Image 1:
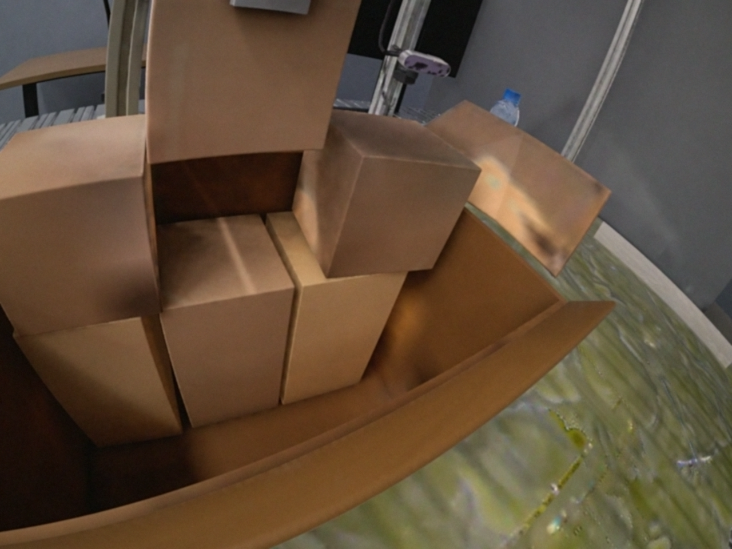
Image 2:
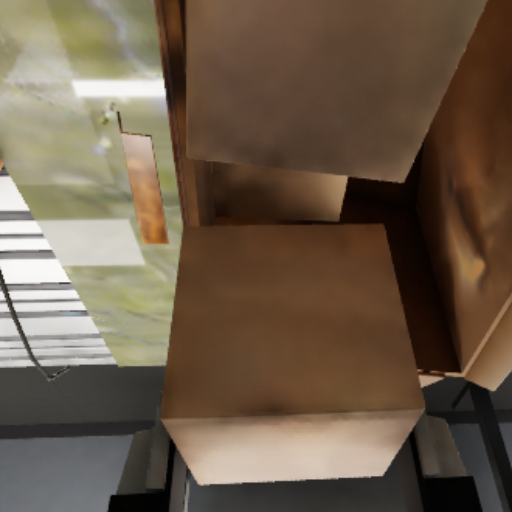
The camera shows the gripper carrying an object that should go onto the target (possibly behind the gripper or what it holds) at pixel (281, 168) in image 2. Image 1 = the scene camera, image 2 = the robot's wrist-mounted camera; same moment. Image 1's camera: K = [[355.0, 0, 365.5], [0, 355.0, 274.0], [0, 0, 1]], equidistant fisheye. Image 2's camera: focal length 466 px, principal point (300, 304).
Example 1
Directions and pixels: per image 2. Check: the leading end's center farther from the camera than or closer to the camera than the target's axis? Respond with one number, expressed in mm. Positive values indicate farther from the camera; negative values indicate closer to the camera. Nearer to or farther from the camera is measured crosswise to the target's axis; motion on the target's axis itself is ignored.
0.2
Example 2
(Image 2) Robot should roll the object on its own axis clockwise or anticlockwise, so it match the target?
clockwise
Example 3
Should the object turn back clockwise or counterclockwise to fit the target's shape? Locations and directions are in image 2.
clockwise
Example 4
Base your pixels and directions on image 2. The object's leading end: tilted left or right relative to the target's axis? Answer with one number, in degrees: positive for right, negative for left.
-1
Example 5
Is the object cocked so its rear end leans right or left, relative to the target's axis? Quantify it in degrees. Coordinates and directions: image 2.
Right, 1 degree
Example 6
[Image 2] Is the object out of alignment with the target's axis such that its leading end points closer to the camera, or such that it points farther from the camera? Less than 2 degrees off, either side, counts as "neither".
neither
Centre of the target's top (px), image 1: (217, 252)
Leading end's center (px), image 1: (221, 123)
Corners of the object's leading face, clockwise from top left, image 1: (145, 106), (268, 99), (324, 151), (147, 165)
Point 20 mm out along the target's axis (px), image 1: (217, 214)
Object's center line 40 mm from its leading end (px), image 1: (235, 10)
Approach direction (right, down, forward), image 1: [-0.25, 0.74, 0.62]
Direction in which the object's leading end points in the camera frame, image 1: [-0.25, 0.73, 0.64]
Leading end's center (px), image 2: (284, 282)
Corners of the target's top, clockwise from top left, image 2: (205, 100), (363, 111), (339, 220), (214, 216)
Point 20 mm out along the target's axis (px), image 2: (282, 202)
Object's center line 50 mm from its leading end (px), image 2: (291, 429)
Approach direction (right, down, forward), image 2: [-0.04, -0.81, 0.59]
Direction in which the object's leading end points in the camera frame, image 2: [-0.06, -0.82, 0.57]
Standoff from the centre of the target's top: 58.5 mm
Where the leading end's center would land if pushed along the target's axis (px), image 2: (281, 169)
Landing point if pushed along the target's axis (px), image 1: (217, 252)
